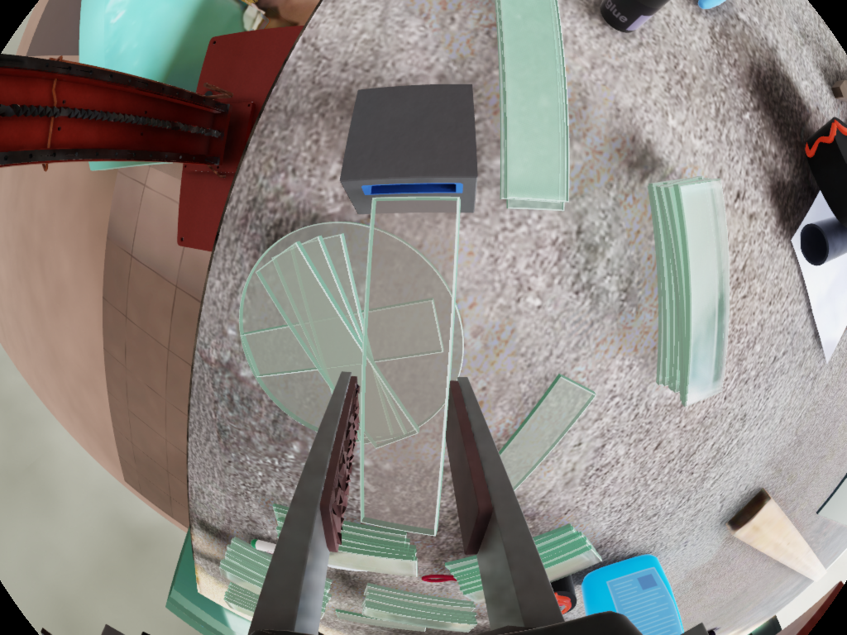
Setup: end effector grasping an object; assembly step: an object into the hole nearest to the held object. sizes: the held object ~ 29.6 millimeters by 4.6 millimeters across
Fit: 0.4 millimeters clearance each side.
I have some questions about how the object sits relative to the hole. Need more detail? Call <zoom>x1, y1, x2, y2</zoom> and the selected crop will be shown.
<zoom>180, 80, 590, 490</zoom>
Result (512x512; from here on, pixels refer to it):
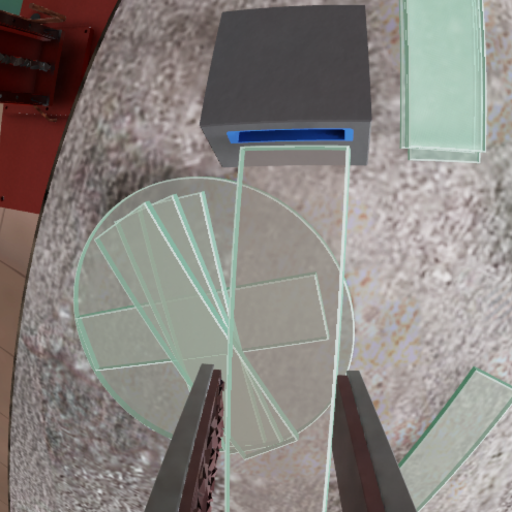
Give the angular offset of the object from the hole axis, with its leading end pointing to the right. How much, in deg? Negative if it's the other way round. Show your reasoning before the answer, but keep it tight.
Leading end at (294, 147)
50 mm back along its center line: (283, 334)
If it were straight, that would be at (285, 334)
The difference has a component of 2.0 px to the left
At about 4.02 px/mm, that's 2.0 / 4.02 = 0.5 mm
Its back end leans asin(0.5 / 50) = 1° that way, so its leading end points to the right
=> 1
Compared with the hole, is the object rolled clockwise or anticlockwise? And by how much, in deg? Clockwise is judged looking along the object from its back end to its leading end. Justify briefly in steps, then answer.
Across its leading end, its midline runs from (242, 148) to (349, 147)
Matched to the hole, that would run from (240, 147) to (349, 149)
So it's rolled about 5° anticlockwise
=> anticlockwise, 5 deg
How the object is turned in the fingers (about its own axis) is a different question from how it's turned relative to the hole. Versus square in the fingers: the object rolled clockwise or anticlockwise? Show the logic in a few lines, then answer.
Across its leading end, its midline runs from (242, 148) to (349, 147)
Square in the fingers, that would run from (239, 144) to (349, 152)
So it's rolled about 15° anticlockwise
=> anticlockwise
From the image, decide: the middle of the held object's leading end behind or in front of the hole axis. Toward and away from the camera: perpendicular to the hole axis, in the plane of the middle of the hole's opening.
in front
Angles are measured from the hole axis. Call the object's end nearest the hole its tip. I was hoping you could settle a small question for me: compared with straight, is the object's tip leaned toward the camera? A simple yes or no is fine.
Yes
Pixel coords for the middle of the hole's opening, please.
(289, 135)
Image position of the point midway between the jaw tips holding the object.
(279, 401)
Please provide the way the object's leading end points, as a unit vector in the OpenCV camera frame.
[0.06, -1.00, -0.04]
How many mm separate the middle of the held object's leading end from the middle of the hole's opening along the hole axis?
5.1 mm
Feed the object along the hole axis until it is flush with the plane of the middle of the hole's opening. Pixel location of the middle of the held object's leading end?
(295, 131)
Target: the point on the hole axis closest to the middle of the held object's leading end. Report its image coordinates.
(288, 150)
